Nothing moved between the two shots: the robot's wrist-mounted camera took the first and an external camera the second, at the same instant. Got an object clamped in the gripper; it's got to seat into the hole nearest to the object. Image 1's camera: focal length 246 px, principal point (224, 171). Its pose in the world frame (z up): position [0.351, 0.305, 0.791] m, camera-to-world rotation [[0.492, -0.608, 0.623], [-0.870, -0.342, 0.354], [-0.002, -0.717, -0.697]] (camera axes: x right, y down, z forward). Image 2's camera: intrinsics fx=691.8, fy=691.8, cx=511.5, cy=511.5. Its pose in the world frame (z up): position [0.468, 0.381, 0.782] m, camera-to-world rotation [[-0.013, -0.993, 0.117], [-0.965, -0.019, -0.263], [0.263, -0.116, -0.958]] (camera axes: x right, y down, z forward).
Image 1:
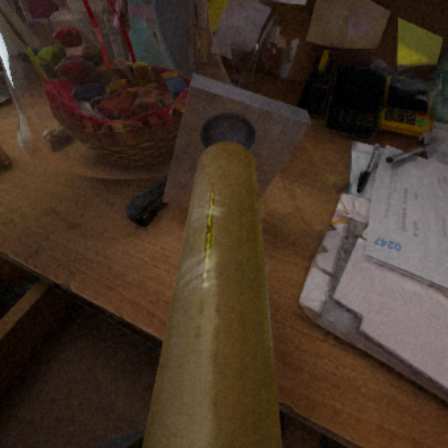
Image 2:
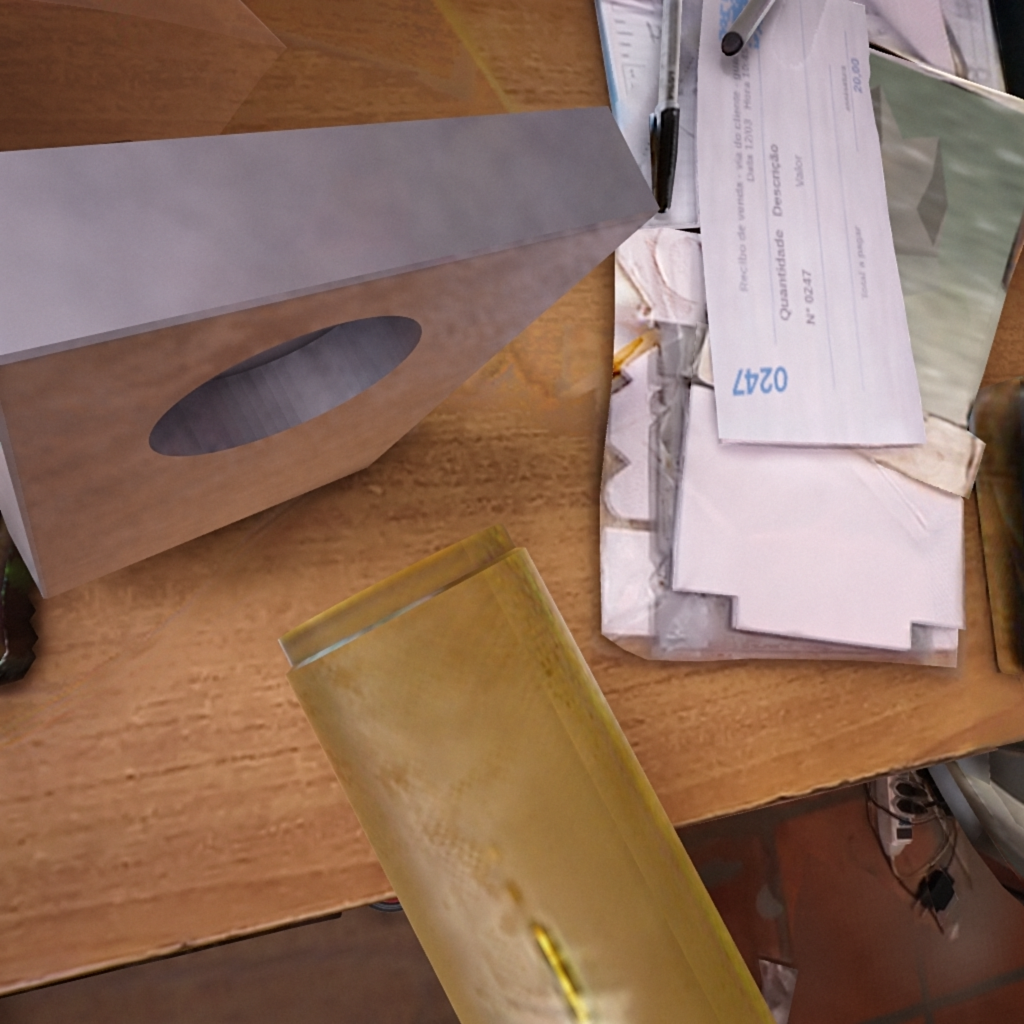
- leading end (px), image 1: (226, 164)
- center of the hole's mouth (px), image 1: (227, 136)
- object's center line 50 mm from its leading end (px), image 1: (224, 216)
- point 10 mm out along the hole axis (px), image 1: (227, 144)
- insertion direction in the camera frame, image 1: [0.03, -0.70, 0.72]
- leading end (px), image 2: (394, 580)
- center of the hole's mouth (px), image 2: (294, 390)
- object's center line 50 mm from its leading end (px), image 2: (537, 855)
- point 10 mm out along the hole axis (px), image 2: (322, 445)
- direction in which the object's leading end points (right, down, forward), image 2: [-0.47, -0.88, 0.05]
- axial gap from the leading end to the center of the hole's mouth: 35.2 mm
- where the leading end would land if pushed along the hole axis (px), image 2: (295, 389)
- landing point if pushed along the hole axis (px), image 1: (228, 136)

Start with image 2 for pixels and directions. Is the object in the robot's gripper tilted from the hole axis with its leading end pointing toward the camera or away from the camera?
away

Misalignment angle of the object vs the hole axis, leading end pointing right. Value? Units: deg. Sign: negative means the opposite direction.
0
